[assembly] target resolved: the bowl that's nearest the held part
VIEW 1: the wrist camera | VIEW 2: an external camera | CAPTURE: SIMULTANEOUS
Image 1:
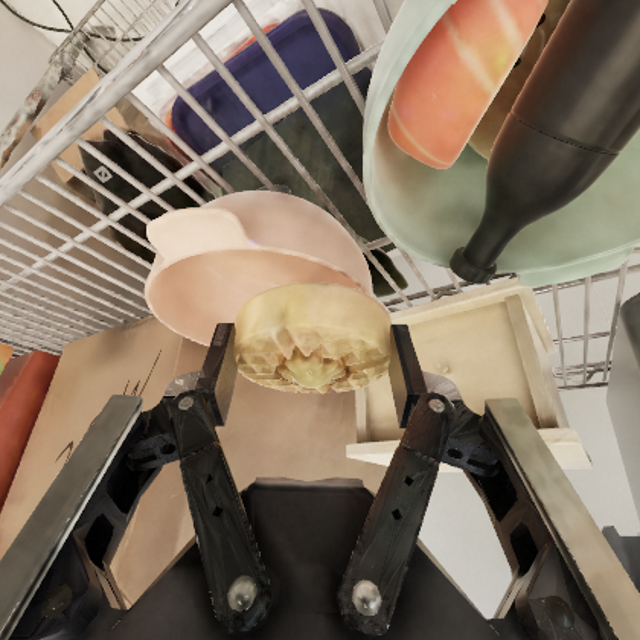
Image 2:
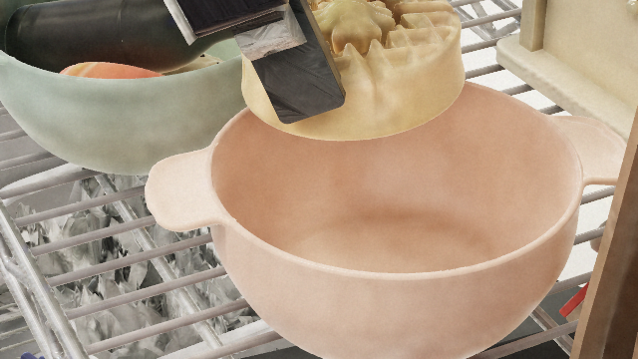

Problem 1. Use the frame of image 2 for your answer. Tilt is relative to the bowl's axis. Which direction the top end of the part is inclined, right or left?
It is inclined to the left.
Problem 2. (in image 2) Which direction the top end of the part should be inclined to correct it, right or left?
It should be inclined to the right.
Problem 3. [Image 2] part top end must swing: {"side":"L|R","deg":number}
{"side":"R","deg":4}
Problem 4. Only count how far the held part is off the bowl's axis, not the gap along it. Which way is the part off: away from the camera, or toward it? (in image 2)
away
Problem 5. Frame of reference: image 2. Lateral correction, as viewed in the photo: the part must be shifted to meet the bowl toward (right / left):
Right
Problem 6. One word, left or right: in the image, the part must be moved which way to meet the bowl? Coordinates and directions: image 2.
right
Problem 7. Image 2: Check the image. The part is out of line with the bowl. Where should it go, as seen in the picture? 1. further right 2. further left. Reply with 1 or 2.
1
